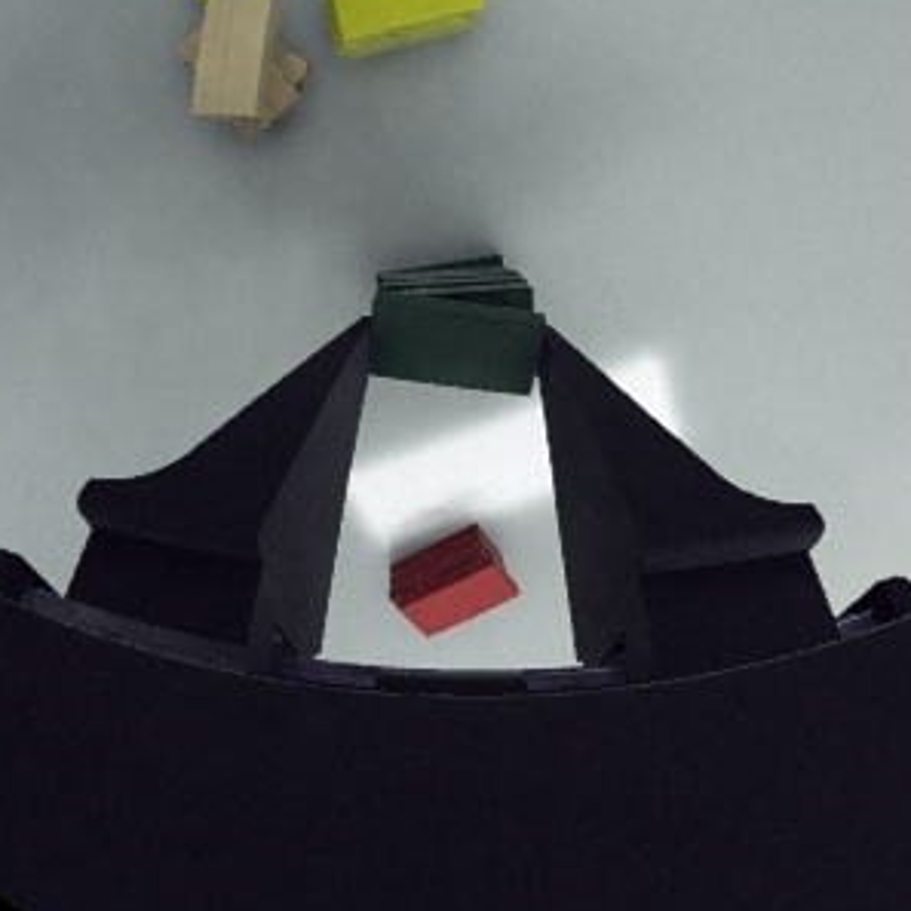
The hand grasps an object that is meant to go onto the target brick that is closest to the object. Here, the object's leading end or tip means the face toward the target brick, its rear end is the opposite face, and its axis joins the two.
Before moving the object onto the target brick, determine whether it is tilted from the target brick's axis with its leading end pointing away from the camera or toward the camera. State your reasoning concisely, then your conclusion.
Leading end at (455, 337)
10 mm back along its center line: (454, 358)
If it were straight, that would be at (458, 350)
The difference has a component of 7.0 px away from the camera
At about 3.94 px/mm, that's 7.0 / 3.94 = 1.8 mm
Its rear end leans asin(1.8 / 10) = 10° that way, so its leading end points toward the camera
Answer: toward

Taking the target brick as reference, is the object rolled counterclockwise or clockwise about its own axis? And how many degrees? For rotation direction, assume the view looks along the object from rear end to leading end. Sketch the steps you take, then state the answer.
Across its leading end, its midline runs from (372, 325) to (536, 348)
Matched to the target brick, that would run from (373, 339) to (537, 335)
So it's rolled about 11° clockwise
Answer: clockwise, 11 deg

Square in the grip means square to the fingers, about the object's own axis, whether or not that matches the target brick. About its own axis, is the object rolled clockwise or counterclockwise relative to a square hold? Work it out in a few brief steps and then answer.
Across its leading end, its midline runs from (372, 325) to (536, 348)
Square in the fingers, that would run from (372, 333) to (537, 340)
So it's rolled about 6° clockwise
Answer: clockwise

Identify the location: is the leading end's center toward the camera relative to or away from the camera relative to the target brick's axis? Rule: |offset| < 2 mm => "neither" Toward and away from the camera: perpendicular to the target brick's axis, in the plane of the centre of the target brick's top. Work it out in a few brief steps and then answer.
Leading end at (455, 337), target brick at (454, 331)
Gap along the axis ≈ 7.1 mm
Pushed straight on, it lands at (452, 329)
Its miss has a component of 2.0 px toward the camera
Scale that way ≈ 3.58 px/mm
Offset = 2.0 / 3.58 = 0.6 mm
Answer: neither

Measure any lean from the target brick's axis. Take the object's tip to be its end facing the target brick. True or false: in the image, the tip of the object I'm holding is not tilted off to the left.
True

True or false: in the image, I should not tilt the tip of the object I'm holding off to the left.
False

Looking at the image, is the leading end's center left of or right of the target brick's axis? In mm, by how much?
left, 0.3 mm

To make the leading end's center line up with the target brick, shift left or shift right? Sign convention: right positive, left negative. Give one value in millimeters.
0.3

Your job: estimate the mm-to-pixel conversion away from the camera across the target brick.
3.6

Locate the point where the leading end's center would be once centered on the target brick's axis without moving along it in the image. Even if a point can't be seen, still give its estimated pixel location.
(456, 339)
